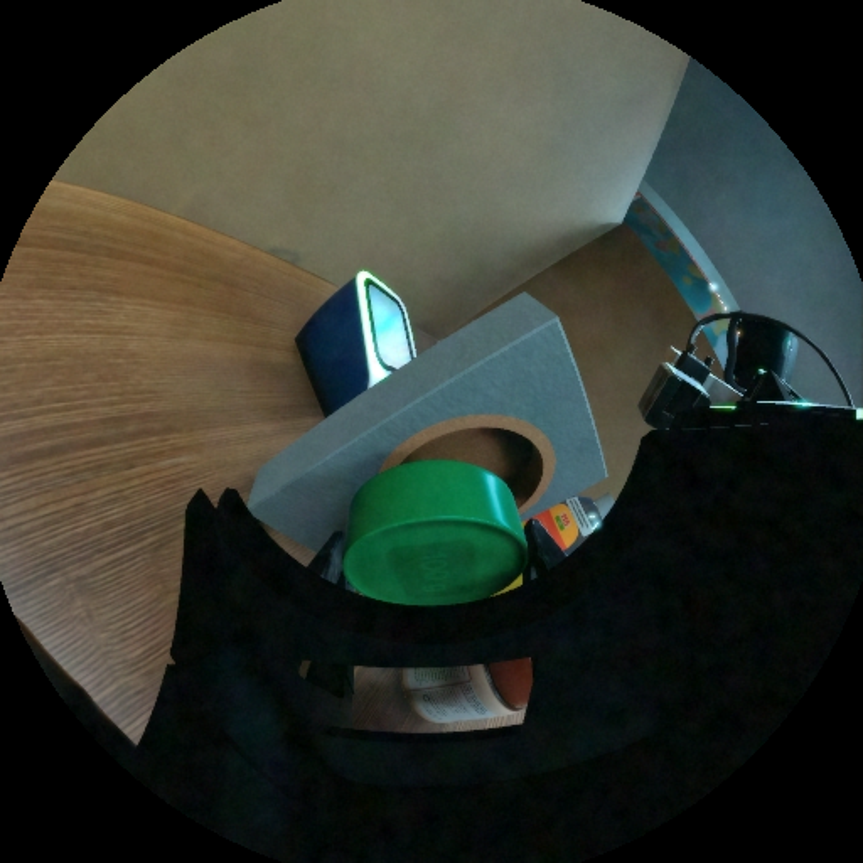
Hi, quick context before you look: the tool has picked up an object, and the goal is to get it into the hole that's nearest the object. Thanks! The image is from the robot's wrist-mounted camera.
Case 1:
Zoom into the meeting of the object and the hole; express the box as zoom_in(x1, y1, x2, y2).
zoom_in(330, 330, 700, 700)
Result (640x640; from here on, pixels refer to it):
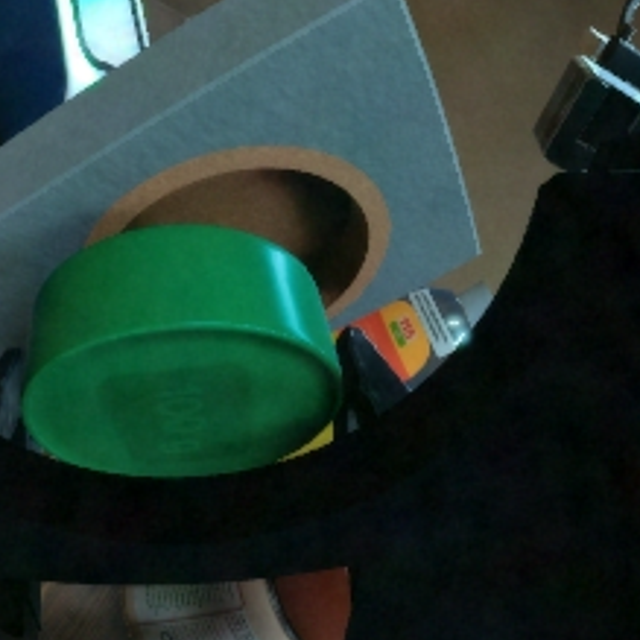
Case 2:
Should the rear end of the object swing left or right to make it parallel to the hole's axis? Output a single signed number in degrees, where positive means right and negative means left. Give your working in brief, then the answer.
Leading end at (177, 333)
20 mm back along its center line: (182, 408)
If it were straight, that would be at (188, 411)
The difference has a component of 4.6 px left
At about 4.82 px/mm, that's 4.6 / 4.82 = 1.0 mm
Its rear end leans asin(1.0 / 20) = 3° that way, so its leading end points right
Answer: 3
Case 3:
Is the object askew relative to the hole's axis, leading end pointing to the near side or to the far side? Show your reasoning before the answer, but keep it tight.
Leading end at (177, 333)
20 mm back along its center line: (182, 408)
If it were straight, that would be at (188, 411)
The difference has a component of 3.6 px to the near side
At about 2.03 px/mm, that's 3.6 / 2.03 = 1.8 mm
Its rear end leans asin(1.8 / 20) = 5° that way, so its leading end points to the far side
Answer: far side
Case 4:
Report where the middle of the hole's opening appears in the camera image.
(240, 274)
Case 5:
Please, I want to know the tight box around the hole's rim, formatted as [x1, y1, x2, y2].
[102, 168, 369, 349]
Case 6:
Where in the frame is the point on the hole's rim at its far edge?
(248, 344)
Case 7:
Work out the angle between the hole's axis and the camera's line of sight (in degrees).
52
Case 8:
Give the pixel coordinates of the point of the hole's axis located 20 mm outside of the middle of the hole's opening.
(257, 341)
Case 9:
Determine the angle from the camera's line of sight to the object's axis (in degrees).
52
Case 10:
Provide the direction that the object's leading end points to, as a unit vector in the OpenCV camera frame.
[-0.06, -0.58, 0.81]
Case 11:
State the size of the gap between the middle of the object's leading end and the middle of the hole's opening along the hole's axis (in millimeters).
14.6
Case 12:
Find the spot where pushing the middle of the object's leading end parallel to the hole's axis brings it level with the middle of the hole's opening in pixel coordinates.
(169, 285)
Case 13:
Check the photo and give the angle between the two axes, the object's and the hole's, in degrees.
6
